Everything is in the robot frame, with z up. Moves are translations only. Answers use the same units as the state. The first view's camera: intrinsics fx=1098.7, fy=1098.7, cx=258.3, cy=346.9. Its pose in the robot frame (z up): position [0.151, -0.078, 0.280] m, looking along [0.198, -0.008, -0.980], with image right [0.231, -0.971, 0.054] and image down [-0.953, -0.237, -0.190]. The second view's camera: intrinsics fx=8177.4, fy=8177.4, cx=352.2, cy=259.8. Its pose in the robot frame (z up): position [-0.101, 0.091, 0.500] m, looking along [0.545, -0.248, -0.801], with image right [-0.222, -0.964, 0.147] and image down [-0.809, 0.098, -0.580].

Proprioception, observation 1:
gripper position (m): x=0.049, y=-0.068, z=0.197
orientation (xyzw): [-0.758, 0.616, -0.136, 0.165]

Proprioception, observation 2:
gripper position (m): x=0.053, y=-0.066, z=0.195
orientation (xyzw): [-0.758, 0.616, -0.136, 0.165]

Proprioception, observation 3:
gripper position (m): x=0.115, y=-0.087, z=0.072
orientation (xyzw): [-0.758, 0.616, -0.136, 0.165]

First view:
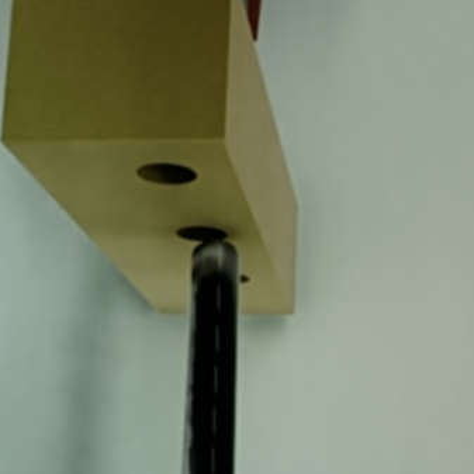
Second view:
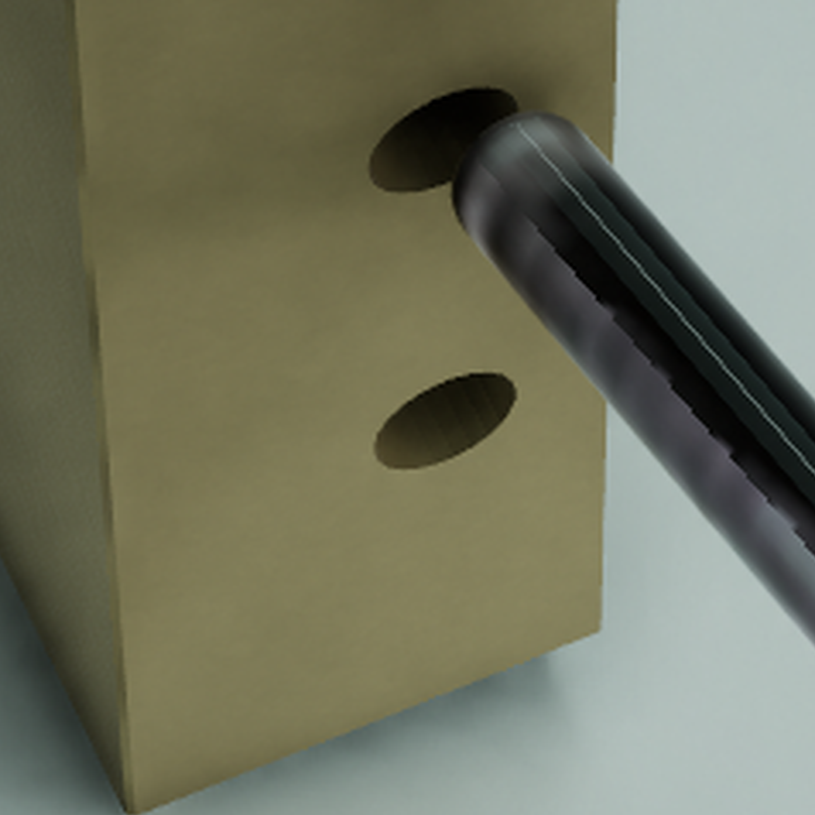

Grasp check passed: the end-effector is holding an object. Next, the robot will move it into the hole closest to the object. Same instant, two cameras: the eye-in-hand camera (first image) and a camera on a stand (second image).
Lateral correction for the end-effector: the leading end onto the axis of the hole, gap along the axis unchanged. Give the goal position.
x=0.114, y=-0.084, z=0.072
